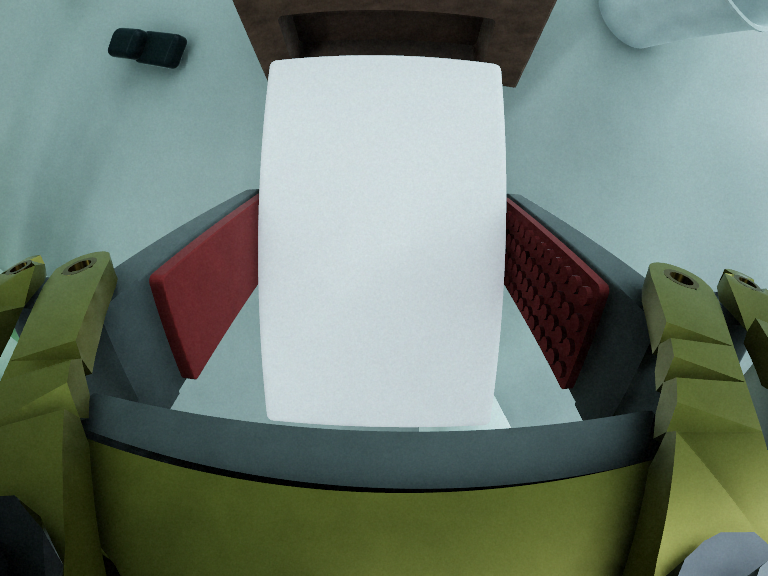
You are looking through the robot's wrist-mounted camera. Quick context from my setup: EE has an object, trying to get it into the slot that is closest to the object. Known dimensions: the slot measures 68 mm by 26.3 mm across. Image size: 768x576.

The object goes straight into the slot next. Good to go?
No. Tilt the object's rear end 15.2° toward the viewer, pivoting on its leading end. Then guide it straight in.
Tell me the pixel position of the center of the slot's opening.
(386,39)
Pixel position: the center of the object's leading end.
(385,72)
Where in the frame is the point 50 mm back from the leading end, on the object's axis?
(382,231)
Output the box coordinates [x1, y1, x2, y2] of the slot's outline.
[276, 16, 497, 71]
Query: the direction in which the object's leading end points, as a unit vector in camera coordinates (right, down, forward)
[0.02, -0.99, -0.12]
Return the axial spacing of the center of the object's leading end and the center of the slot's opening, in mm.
15.6 mm
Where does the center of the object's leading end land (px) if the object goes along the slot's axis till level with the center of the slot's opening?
(386,40)
